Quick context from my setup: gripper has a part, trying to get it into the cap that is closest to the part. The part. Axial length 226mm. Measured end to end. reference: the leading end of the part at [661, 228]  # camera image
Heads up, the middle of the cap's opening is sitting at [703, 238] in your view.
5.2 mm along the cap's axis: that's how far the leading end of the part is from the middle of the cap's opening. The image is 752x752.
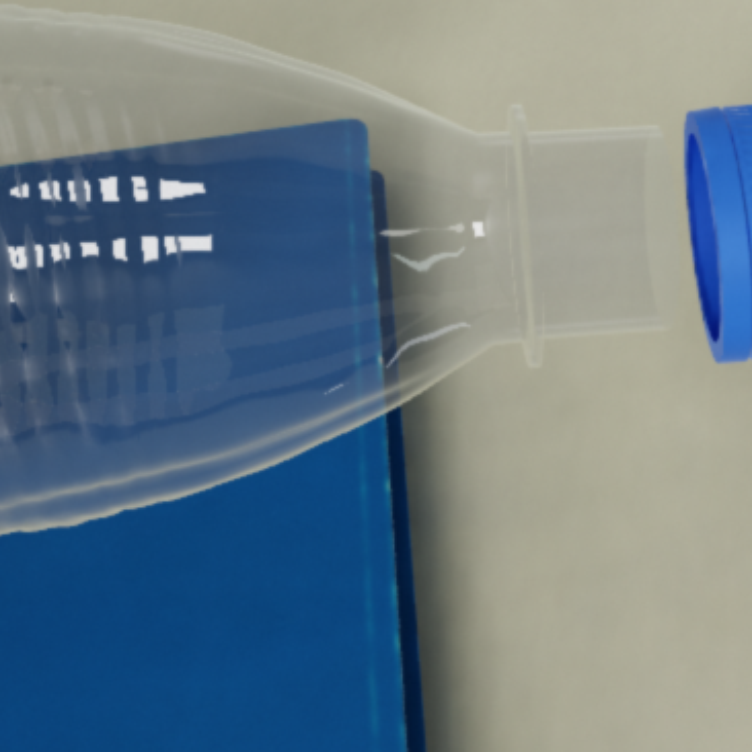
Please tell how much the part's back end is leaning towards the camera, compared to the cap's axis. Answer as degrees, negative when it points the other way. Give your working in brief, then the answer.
Leading end at [661, 228]
50 mm back along its center line: [248, 256]
If it were straight, that would be at [255, 279]
The difference has a component of 6.0 px closer to the camera
At about 1.51 px/mm, that's 6.0 / 1.51 = 4.0 mm
Its back end leans asin(4.0 / 50) = 5° that way, so its leading end points farther from the camera
Answer: +5
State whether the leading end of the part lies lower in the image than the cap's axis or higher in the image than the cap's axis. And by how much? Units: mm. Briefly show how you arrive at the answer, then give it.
Leading end at [661, 228], cap at [703, 238]
Gap along the axis ≈ 5.2 mm
Pushed straight in, it lands at [702, 223]
Its miss has a component of 15.5 px up in the image
Scale that way ≈ 8.11 px/mm
Offset = 15.5 / 8.11 = 1.9 mm
Answer: higher, 1.9 mm
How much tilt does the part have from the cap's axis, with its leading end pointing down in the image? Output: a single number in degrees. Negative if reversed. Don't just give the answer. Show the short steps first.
Leading end at [661, 228]
50 mm back along its center line: [248, 256]
If it were straight, that would be at [255, 279]
The difference has a component of 23.0 px up in the image
At about 8.37 px/mm, that's 23.0 / 8.37 = 2.7 mm
Its back end leans asin(2.7 / 50) = 3° that way, so its leading end points down in the image
Answer: +3
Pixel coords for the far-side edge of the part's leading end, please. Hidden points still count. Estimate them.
[645, 230]
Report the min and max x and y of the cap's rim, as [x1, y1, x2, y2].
[687, 132, 720, 342]
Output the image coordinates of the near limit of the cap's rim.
[715, 237]
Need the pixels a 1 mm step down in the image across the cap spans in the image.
8.1
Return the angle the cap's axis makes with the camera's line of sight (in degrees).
84°
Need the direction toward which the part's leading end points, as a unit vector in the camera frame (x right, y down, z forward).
[0.99, -0.09, 0.14]
